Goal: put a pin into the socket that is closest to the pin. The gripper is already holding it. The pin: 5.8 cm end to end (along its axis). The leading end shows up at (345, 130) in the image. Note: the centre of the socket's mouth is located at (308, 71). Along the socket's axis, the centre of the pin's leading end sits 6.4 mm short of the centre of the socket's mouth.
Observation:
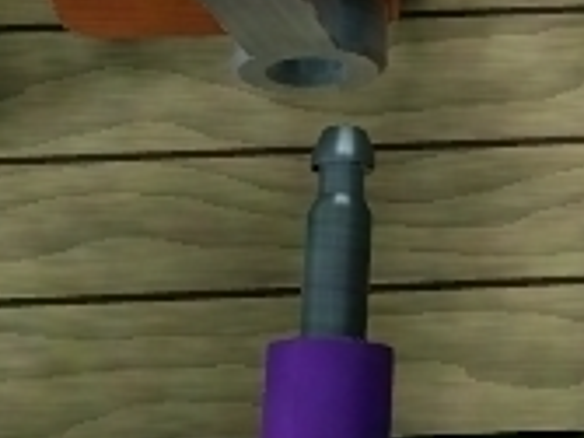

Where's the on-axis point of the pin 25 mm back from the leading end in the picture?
(328, 408)
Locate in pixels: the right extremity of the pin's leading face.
(373, 131)
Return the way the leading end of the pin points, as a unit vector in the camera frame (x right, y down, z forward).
[0.02, -0.92, 0.40]
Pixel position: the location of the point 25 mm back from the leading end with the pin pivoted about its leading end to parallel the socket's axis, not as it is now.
(346, 406)
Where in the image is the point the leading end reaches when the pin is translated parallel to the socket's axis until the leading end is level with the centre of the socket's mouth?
(344, 65)
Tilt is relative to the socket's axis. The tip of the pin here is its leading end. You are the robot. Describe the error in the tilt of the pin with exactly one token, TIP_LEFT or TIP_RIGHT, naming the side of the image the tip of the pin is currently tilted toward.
TIP_RIGHT
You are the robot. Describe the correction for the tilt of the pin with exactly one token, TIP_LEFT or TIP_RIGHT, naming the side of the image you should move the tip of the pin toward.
TIP_LEFT
